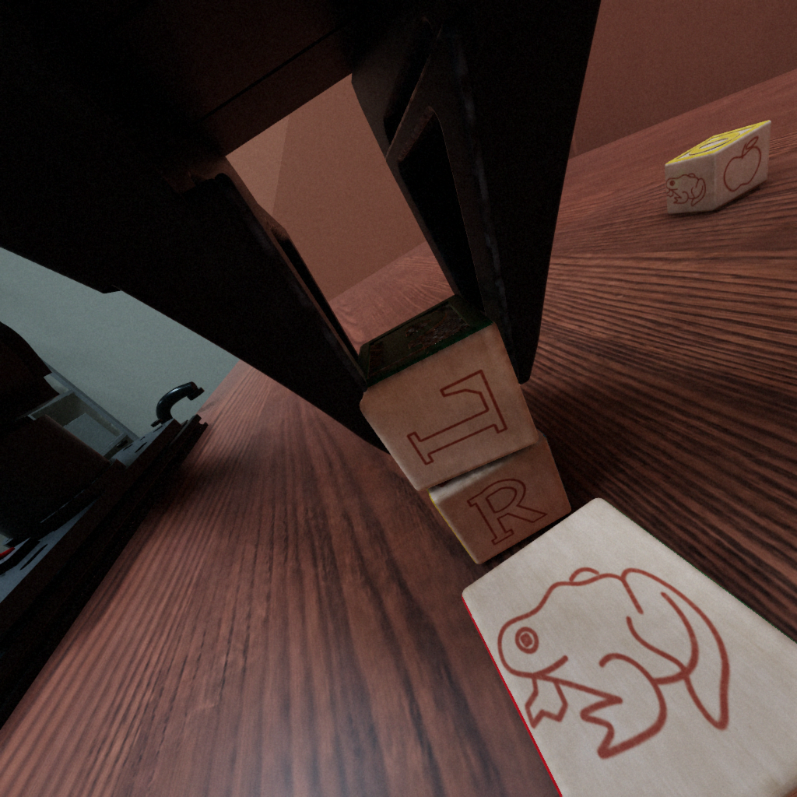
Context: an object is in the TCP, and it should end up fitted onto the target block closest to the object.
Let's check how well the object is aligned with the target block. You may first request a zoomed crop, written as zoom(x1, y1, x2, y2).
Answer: zoom(350, 250, 650, 550)
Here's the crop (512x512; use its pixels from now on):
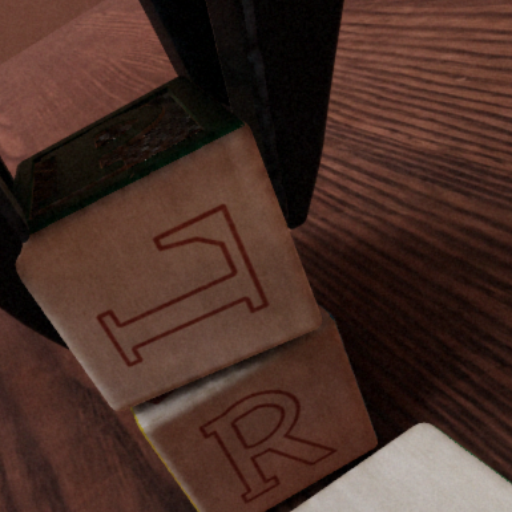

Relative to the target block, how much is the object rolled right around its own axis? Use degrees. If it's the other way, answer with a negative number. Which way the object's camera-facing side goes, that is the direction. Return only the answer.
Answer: -10

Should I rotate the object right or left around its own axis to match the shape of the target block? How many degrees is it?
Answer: 10° right

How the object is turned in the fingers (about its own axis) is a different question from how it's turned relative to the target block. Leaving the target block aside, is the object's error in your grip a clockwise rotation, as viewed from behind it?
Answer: Yes

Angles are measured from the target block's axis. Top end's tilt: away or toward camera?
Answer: away

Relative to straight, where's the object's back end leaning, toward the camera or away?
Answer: It's leaning away from the camera.

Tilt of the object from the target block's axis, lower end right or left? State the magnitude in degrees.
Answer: 0°

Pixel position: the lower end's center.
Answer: (191, 310)

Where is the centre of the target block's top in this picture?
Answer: (191, 313)

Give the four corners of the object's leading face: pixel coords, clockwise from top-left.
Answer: (98, 298), (249, 226), (329, 329), (115, 419)

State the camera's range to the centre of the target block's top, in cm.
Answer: 8.3 cm

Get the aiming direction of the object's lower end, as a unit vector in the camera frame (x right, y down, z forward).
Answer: [0.47, 0.77, 0.44]

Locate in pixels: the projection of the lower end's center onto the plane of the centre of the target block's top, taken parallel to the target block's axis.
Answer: (192, 312)
